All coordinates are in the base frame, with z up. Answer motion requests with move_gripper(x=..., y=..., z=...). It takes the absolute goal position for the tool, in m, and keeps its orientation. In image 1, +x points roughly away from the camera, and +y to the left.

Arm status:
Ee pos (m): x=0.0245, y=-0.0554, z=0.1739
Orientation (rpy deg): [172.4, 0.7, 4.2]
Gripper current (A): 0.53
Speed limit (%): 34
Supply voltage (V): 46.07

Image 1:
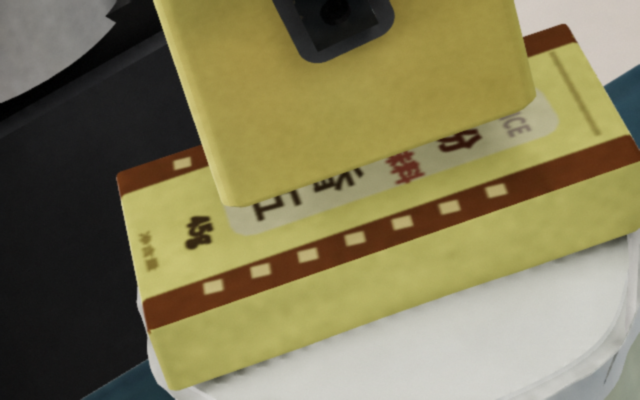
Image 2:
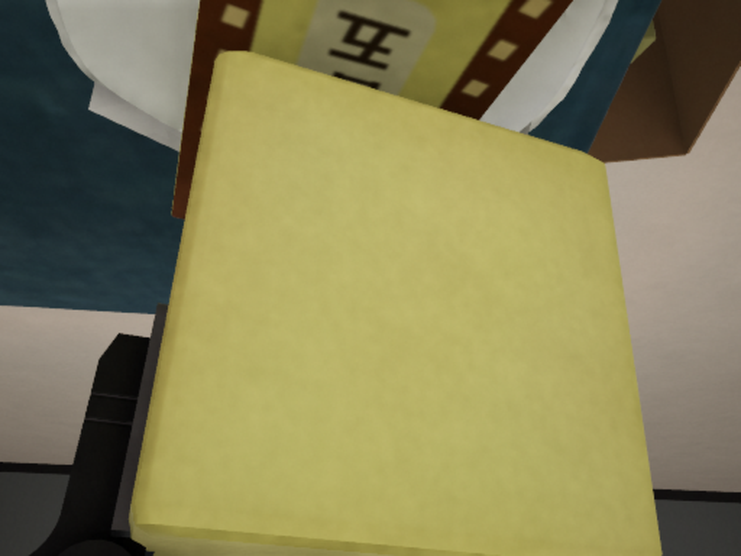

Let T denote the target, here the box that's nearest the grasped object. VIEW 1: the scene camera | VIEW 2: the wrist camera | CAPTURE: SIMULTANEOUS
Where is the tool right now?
x=0.0245, y=-0.0554, z=0.1739
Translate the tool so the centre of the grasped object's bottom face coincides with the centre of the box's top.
move_gripper(x=0.0141, y=-0.0535, z=0.1546)
